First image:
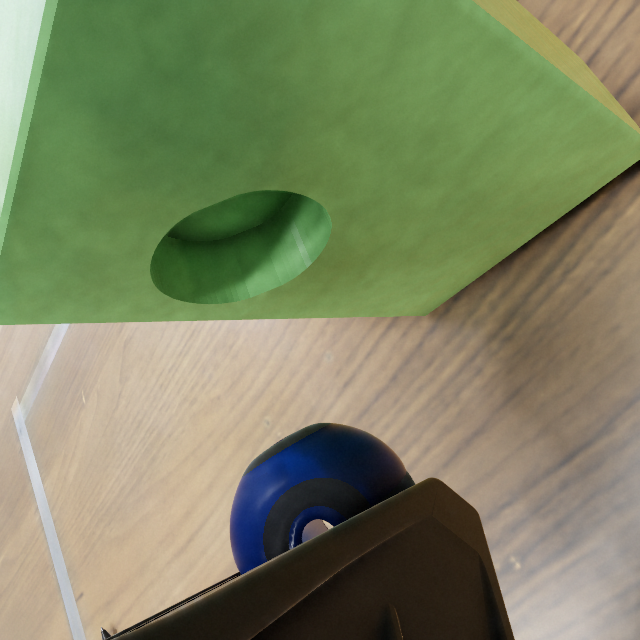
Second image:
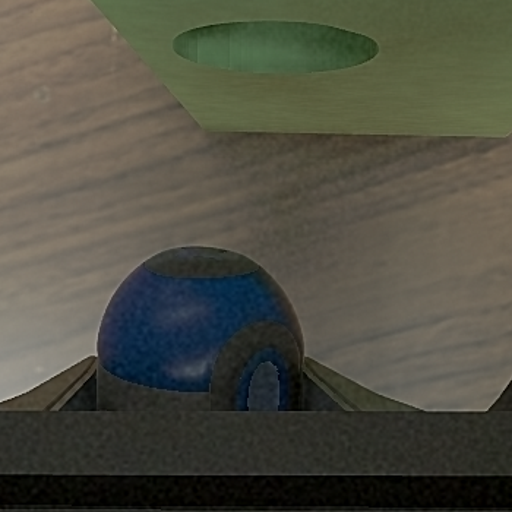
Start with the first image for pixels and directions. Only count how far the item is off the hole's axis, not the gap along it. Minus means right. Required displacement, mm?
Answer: -5.1 mm
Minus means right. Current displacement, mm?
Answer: 5.1 mm
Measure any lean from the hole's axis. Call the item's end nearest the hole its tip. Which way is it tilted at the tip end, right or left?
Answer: left
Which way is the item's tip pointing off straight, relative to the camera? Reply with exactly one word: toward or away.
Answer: toward
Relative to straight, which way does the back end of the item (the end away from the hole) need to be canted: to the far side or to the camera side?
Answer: Camera side
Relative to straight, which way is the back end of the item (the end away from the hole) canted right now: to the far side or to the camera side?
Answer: Far side
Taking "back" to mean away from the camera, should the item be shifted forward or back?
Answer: forward
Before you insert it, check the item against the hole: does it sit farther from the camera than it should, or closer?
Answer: Farther
